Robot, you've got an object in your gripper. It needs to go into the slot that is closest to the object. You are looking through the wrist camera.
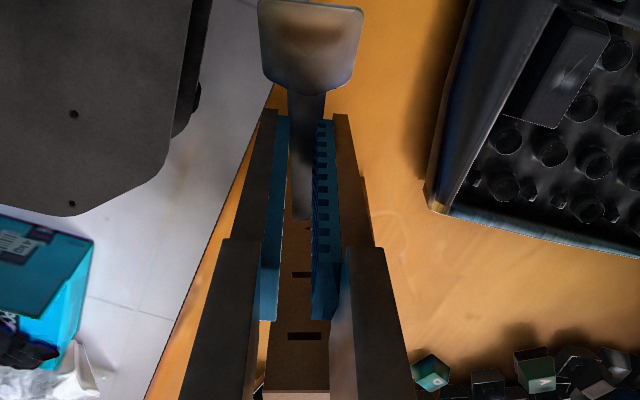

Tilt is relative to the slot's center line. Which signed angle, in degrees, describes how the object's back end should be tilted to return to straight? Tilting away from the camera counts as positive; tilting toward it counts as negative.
+5°
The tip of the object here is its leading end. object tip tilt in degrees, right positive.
-4
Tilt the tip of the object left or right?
Right
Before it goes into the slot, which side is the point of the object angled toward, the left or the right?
It's angled toward the left.
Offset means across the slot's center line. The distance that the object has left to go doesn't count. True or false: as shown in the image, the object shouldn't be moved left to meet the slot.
True
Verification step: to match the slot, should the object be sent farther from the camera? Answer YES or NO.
YES
